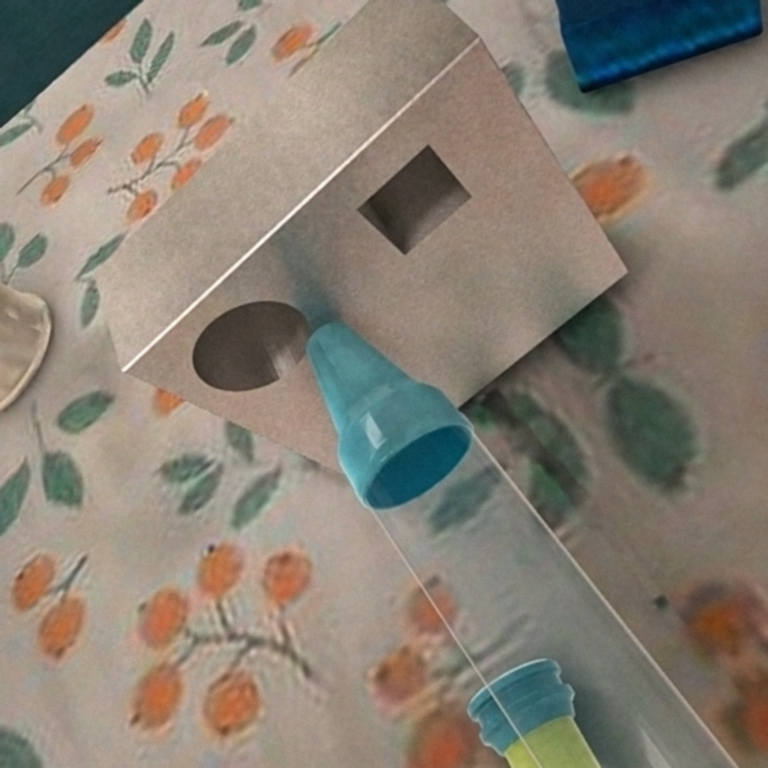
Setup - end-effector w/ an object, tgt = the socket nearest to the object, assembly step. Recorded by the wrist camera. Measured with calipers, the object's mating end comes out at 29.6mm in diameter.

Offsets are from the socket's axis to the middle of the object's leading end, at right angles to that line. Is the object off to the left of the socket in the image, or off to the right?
It's off to the right.
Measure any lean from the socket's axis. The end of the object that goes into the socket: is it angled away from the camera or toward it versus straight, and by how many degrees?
Toward the camera, 6°
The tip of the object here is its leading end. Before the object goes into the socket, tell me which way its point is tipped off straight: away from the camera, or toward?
Toward
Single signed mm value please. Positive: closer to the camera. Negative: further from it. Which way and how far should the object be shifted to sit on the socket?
4.1
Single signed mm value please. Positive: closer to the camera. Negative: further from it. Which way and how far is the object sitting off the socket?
-4.1
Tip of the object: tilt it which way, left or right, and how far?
7° to the right
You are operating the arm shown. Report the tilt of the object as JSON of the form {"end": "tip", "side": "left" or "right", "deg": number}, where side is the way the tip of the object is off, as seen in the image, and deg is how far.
{"end": "tip", "side": "left", "deg": 7}
